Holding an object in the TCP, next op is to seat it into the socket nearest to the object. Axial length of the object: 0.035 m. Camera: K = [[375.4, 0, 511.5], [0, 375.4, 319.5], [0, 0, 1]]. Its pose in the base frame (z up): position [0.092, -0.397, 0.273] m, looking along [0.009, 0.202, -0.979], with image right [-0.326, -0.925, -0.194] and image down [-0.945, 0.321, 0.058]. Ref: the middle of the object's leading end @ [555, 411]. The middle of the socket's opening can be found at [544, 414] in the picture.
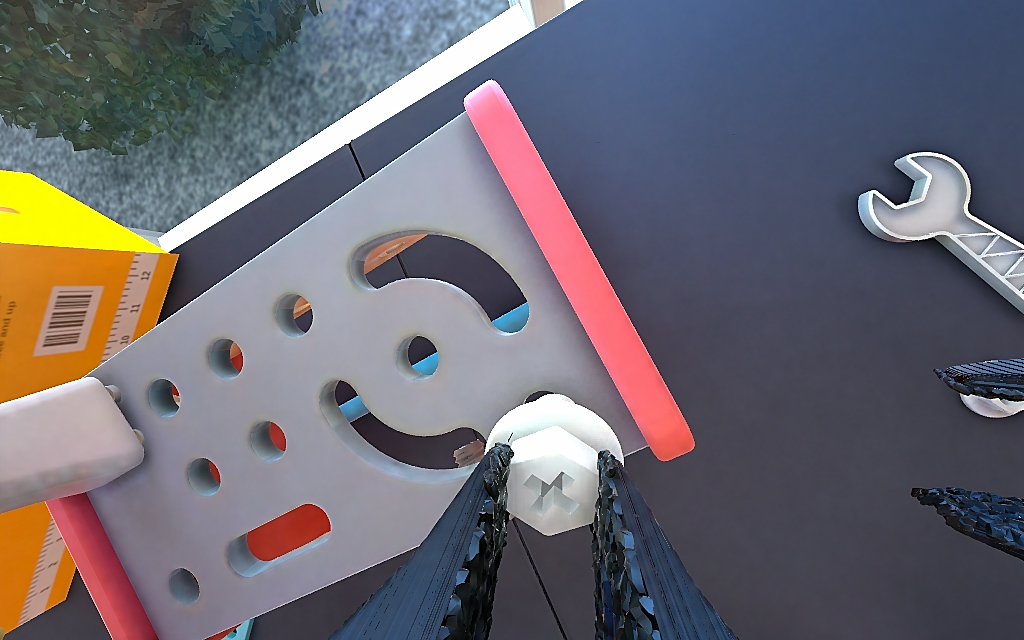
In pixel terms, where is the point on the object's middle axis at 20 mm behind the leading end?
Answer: [554, 451]
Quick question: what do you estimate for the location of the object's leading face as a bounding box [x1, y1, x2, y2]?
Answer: [533, 391, 578, 431]
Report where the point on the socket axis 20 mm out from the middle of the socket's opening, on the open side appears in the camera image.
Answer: [536, 437]
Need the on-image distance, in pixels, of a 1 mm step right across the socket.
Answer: 3.1
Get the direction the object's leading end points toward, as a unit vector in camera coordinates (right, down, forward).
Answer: [0.13, -0.28, 0.95]
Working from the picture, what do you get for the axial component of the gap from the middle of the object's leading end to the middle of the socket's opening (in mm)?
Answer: 5 mm
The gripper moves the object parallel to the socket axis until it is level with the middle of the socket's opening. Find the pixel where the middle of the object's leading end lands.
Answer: [556, 407]
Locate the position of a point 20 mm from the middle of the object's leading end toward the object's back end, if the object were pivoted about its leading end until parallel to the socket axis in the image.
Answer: [549, 435]
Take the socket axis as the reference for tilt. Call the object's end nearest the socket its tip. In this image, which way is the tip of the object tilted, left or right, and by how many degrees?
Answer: Left, 7 degrees
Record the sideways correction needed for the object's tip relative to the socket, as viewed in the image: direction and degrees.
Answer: Right, 7°
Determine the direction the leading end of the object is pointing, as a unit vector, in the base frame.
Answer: [0.23, -0.01, -0.97]
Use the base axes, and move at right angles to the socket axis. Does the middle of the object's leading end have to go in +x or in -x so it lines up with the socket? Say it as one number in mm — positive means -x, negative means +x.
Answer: 1
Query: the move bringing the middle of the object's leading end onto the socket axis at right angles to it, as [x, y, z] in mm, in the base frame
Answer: [-1.1, 4.6, 0.0]
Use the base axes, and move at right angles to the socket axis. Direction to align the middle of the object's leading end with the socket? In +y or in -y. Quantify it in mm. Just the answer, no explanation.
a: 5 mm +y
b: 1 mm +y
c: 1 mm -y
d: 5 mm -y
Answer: a
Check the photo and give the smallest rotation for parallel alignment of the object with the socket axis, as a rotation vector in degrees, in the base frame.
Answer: [1, 13, 0]
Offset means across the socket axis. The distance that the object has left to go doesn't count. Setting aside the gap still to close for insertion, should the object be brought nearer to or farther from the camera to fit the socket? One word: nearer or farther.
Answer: farther
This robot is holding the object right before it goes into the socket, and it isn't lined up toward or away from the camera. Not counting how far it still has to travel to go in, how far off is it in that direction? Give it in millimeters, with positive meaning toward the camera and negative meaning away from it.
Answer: +4 mm
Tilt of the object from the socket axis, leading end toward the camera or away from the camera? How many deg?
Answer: Toward, 11°
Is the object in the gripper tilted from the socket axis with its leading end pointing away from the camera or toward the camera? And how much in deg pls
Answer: Toward, 11°
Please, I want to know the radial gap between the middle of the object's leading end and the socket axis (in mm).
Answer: 5 mm
